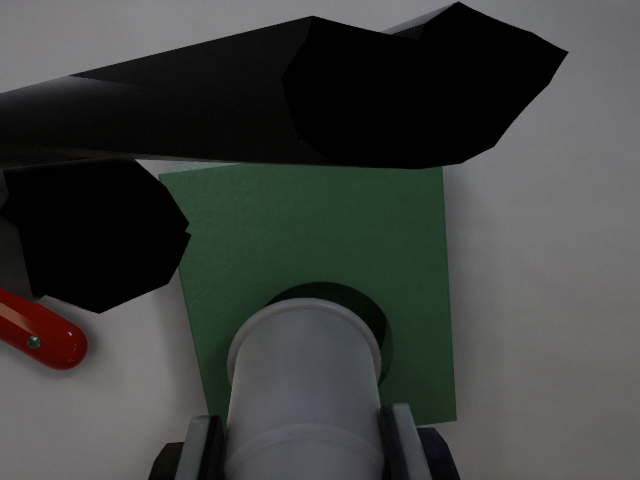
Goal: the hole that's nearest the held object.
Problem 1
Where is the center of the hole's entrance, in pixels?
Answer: [320, 350]

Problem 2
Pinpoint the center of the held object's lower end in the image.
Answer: [304, 362]

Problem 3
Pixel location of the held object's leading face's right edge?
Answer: [379, 359]

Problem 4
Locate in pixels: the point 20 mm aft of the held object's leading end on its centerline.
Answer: [305, 404]

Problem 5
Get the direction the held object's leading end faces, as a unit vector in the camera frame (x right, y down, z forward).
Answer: [-0.03, -0.36, 0.93]

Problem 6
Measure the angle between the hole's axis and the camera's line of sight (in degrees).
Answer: 28.2 deg

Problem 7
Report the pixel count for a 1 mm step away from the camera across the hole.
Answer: 2.7

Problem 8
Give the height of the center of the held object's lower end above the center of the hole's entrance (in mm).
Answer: 15.3 mm

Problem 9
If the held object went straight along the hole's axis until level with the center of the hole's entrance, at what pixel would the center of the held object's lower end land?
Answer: [304, 339]

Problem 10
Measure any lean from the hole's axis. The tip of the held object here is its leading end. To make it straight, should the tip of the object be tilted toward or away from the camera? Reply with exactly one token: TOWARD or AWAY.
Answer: AWAY

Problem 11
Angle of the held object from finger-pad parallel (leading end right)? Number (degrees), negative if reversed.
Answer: 0.0

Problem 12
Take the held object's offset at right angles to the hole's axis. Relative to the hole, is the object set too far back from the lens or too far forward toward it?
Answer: Too far forward toward the lens, 4.3 mm.

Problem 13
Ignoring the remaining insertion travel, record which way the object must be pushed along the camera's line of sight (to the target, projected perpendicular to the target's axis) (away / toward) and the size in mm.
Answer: Away, 4.3 mm
